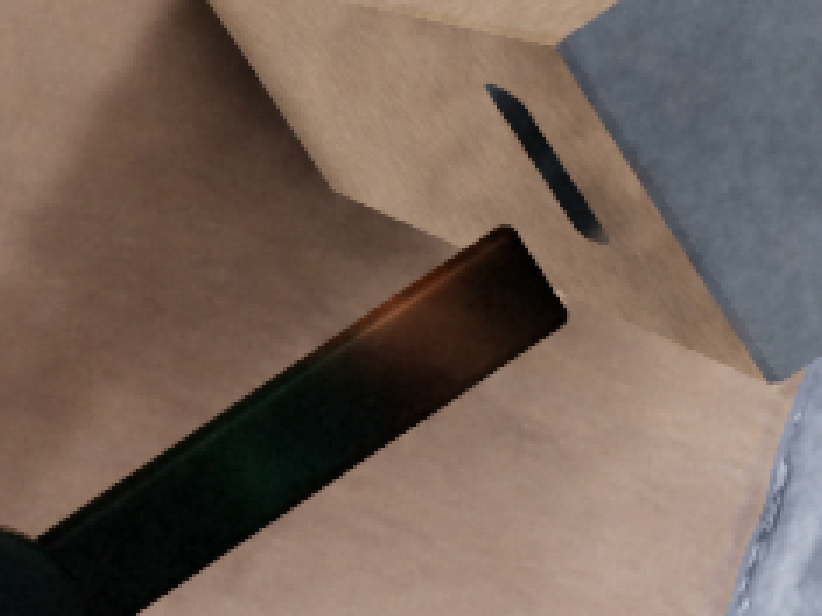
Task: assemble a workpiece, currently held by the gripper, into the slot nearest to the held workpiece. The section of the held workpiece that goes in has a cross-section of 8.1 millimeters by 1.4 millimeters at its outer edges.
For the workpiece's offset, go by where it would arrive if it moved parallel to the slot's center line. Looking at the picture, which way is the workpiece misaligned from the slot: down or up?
Down
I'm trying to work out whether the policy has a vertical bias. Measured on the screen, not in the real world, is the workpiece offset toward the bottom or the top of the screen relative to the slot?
Bottom
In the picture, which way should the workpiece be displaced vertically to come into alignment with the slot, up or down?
Up
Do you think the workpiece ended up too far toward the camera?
No
